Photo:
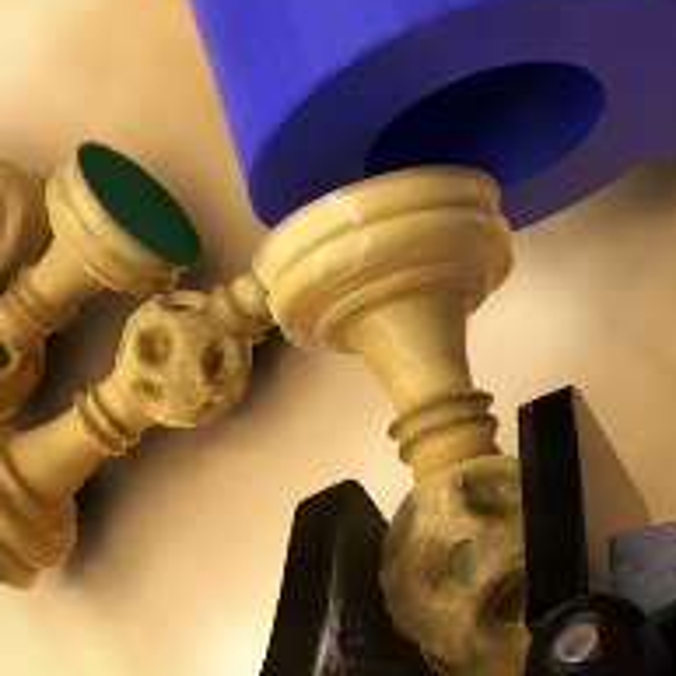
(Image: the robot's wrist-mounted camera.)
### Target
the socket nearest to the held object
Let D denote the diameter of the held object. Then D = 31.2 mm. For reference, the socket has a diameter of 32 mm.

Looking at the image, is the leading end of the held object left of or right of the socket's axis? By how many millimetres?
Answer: 16.6 mm left
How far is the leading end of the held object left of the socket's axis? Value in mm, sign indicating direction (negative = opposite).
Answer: 16.6
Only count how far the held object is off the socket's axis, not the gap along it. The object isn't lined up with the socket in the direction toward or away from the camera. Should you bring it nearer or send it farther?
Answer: Farther
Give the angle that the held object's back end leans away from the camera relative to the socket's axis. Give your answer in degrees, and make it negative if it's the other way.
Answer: 4
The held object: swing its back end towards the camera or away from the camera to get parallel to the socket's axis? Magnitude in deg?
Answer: 4° towards
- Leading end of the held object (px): [377, 230]
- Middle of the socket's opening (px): [486, 137]
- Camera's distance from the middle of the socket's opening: 19.7 cm
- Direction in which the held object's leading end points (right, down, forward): [-0.32, -0.88, 0.35]
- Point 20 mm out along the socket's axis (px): [539, 274]
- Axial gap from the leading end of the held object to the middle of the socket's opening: 8.8 mm
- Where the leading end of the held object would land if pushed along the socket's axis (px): [356, 169]
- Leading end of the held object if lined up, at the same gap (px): [509, 196]
